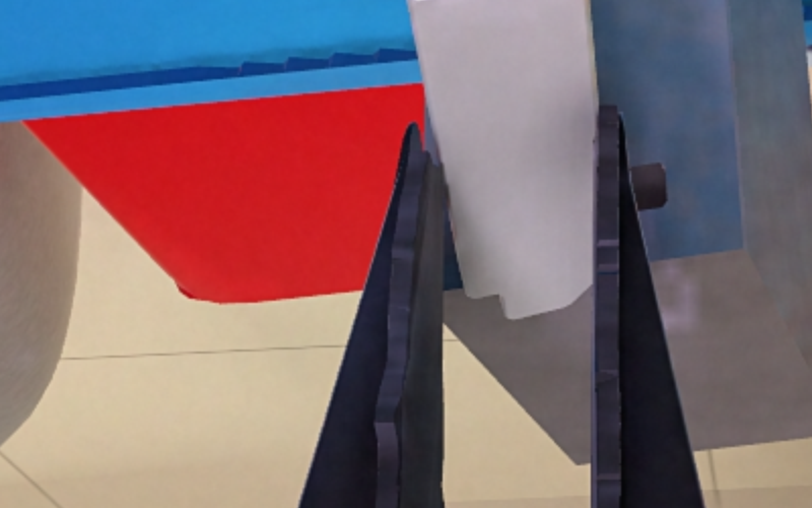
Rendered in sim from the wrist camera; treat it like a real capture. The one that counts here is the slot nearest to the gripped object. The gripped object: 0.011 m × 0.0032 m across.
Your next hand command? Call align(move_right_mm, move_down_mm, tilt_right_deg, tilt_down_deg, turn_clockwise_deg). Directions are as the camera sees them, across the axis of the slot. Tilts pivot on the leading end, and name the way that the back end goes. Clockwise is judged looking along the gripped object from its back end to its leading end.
align(3.0, -9.9, -12, 10, 14)

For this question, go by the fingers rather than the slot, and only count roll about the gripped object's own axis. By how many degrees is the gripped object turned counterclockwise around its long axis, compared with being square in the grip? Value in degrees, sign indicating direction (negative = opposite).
+15

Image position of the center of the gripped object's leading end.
(542, 296)

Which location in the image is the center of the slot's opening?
(594, 194)

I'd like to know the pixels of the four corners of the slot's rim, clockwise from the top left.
(523, 183), (665, 161), (667, 206), (523, 227)

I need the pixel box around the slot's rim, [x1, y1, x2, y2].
[523, 161, 667, 227]

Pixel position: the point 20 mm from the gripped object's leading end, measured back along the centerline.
(520, 137)

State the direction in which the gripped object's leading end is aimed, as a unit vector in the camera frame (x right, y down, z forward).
[0.05, 0.64, 0.76]

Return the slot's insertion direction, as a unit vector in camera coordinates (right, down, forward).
[0.27, 0.49, 0.83]

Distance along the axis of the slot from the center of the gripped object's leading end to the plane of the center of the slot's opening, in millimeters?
4 mm

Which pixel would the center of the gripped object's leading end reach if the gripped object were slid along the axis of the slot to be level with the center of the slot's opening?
(557, 315)

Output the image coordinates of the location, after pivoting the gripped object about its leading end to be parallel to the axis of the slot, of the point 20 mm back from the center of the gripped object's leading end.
(454, 185)

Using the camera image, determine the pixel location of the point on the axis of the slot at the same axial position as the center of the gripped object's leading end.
(580, 173)
